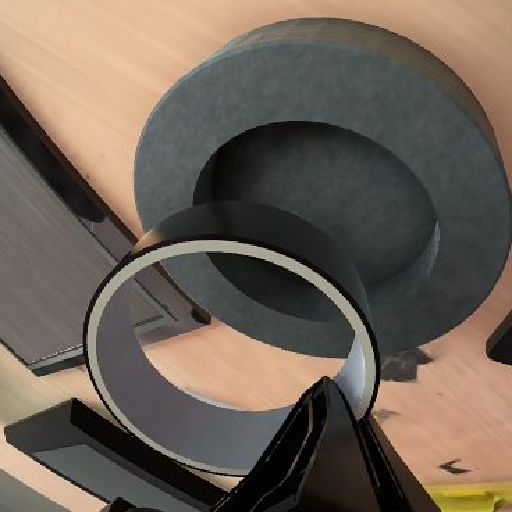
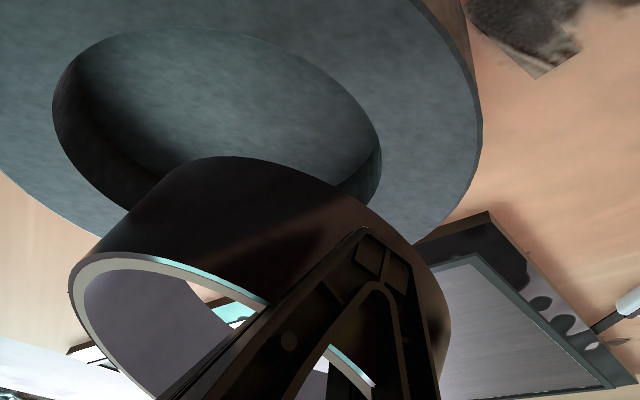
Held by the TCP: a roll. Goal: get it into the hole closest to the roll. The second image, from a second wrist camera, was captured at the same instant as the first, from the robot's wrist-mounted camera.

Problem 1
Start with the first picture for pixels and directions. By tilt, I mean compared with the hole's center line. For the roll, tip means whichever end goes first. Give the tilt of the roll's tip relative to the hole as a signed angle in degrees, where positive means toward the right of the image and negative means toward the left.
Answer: -5°

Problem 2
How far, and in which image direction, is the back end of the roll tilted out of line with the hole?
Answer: 5° to the right

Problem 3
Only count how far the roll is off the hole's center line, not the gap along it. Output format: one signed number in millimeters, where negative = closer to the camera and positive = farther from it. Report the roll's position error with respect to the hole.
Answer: 24

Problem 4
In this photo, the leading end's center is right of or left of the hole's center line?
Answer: Left

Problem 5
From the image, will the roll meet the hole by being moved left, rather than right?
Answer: No

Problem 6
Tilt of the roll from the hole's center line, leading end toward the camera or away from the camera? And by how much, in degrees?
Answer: Away, 21 degrees

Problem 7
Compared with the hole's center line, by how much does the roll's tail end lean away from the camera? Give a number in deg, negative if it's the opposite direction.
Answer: -21
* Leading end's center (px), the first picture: [239, 324]
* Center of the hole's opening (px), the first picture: [310, 236]
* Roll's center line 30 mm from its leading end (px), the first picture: [225, 378]
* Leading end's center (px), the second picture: [288, 289]
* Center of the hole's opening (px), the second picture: [222, 164]
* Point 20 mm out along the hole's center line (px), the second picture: [206, 226]
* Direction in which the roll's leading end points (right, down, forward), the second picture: [0.40, -0.63, 0.67]
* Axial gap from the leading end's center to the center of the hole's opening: 27 mm
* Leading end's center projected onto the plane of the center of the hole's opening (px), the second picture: [298, 204]
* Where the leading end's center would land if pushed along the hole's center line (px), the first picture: [262, 270]
